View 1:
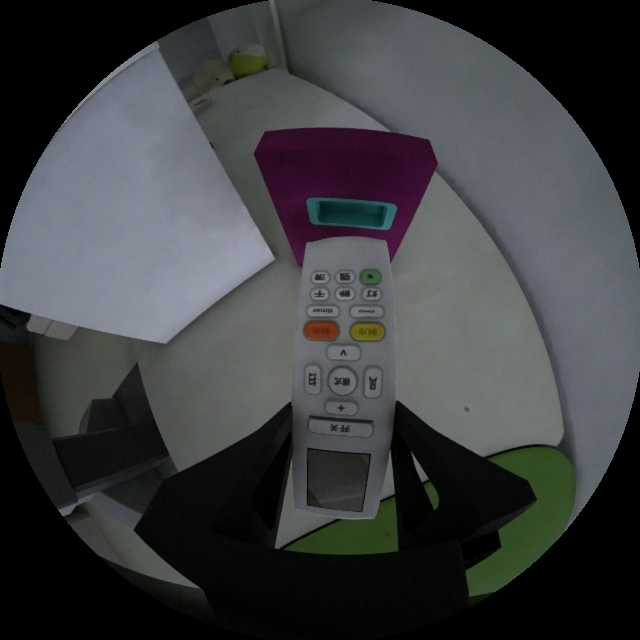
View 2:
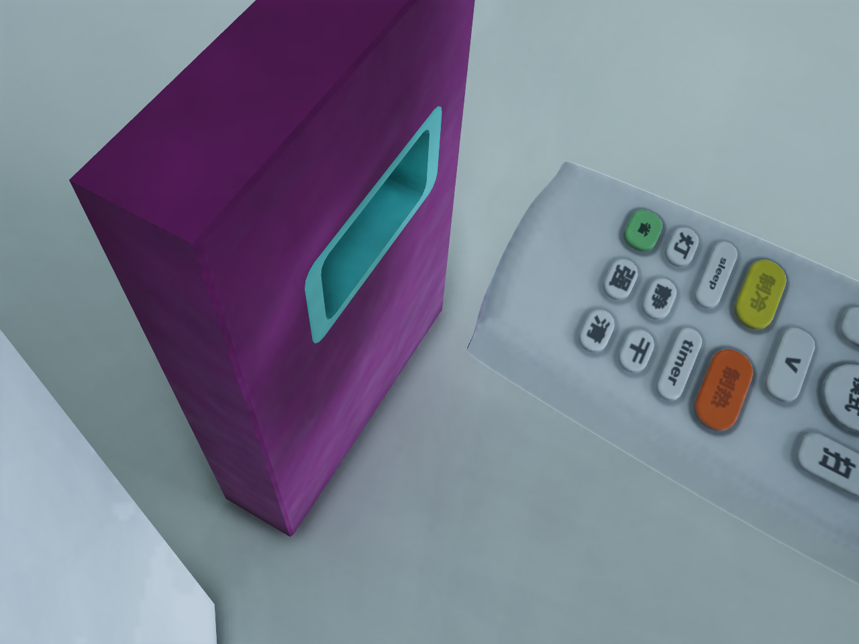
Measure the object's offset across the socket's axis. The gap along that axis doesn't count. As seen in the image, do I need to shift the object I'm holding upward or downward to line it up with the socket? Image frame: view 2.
downward

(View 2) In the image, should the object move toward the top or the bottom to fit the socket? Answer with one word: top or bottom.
bottom

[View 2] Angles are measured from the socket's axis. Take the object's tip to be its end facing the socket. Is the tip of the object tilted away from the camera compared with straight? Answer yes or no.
no

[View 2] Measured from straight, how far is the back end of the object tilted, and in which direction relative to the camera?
9°, away from the camera

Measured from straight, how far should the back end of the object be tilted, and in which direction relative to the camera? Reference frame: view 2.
9°, toward the camera

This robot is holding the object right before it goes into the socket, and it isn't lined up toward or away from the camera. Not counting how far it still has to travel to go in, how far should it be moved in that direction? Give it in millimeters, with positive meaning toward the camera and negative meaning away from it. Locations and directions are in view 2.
-11.1 mm

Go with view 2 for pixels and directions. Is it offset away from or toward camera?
Toward

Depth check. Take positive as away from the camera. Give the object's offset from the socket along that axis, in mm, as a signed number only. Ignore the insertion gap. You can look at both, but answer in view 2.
-11.1
